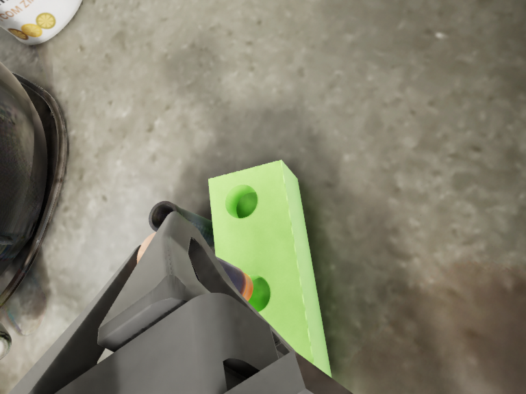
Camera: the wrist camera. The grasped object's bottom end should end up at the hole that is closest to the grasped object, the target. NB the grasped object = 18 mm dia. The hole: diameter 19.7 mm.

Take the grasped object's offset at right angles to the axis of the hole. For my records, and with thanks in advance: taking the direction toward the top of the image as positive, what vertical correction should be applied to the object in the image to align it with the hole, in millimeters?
-0.9 mm

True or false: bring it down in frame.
True

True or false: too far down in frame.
False

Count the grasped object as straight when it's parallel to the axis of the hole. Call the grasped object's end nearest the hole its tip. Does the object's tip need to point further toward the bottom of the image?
No

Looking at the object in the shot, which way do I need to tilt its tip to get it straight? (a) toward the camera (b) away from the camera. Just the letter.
b

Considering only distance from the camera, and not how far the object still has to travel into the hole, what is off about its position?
It is too close to the camera

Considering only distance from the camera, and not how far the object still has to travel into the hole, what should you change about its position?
Move it farther from the camera

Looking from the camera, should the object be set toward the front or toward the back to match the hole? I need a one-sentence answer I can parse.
It should be set toward the back.
